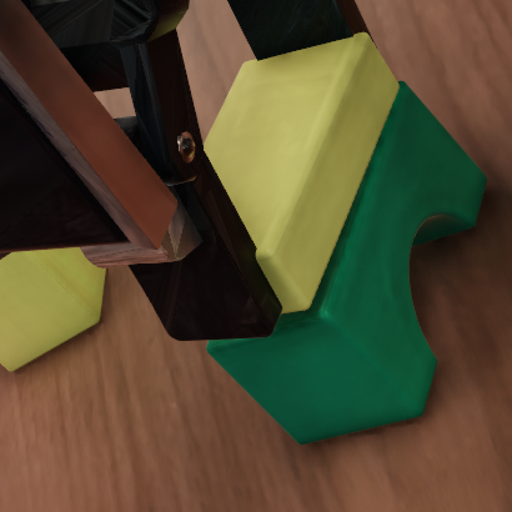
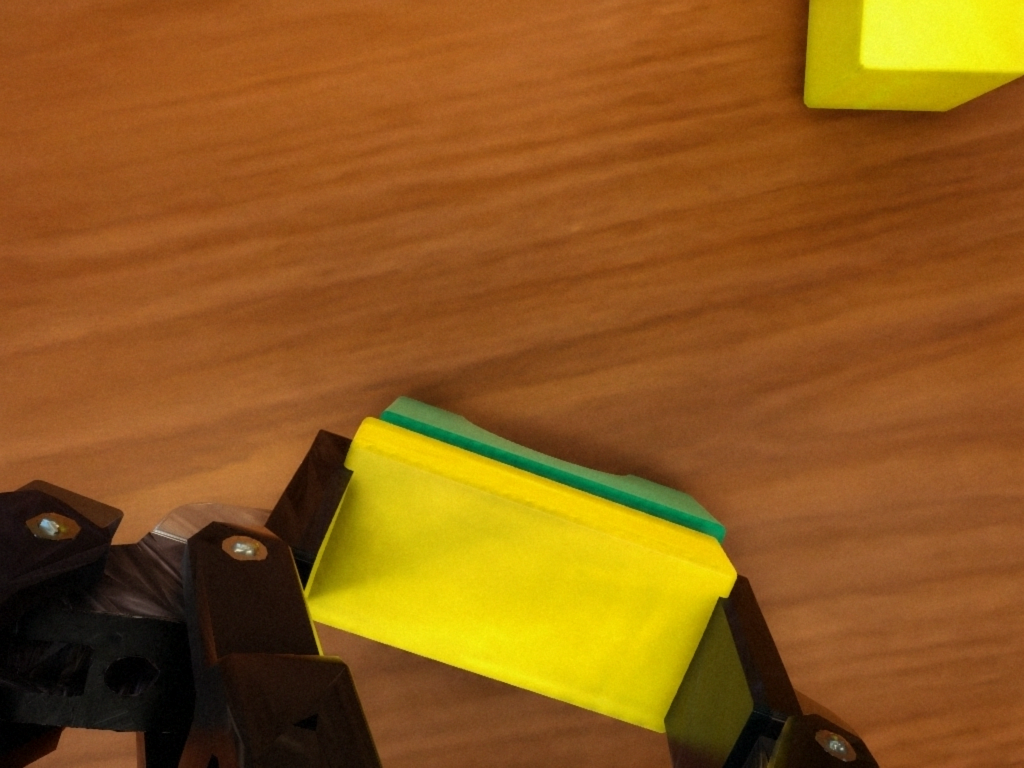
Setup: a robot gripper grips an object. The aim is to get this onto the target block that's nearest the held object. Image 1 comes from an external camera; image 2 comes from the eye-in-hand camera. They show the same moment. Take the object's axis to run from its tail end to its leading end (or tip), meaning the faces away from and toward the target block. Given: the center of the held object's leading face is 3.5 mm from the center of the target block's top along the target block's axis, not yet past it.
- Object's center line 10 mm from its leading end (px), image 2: (515, 581)
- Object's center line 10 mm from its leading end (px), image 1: (267, 167)
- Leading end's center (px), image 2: (514, 555)
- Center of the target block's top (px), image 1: (305, 210)
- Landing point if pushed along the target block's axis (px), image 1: (304, 218)

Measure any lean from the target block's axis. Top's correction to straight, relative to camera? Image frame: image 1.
3° away from the camera.

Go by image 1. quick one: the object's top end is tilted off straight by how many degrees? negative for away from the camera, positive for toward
+3°
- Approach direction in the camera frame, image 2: [-0.02, -0.07, 1.00]
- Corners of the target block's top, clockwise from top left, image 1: (286, 120), (404, 75), (327, 314), (200, 352)

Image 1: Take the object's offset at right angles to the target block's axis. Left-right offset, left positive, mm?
1.1 mm

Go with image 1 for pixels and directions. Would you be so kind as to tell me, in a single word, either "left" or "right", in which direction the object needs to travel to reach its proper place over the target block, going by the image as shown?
right
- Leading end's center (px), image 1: (293, 206)
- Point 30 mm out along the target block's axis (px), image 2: (535, 606)

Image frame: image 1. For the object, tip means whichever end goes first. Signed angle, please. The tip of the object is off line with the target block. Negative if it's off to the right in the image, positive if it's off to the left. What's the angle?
8°

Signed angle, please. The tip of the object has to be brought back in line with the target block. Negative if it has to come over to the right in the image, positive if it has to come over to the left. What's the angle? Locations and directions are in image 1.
-8°

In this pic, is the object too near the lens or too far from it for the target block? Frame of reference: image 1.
Too near
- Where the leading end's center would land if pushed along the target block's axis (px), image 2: (513, 550)
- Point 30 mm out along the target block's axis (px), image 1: (206, 104)
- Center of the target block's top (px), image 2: (527, 551)

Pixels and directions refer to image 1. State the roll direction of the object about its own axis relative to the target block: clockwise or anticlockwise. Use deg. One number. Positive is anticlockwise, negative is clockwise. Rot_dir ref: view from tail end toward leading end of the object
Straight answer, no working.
-1

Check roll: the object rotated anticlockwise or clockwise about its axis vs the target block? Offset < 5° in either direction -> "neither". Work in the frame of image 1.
neither
